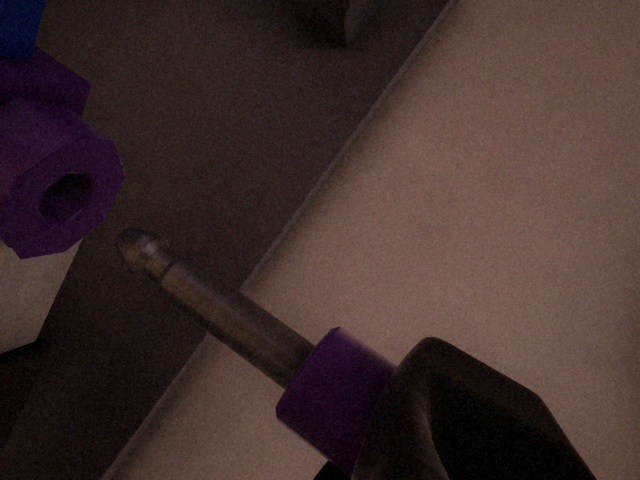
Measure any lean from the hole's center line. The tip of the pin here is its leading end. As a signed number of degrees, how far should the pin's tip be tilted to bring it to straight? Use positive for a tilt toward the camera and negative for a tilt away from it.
+2°
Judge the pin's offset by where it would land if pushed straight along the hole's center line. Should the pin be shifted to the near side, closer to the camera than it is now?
Yes
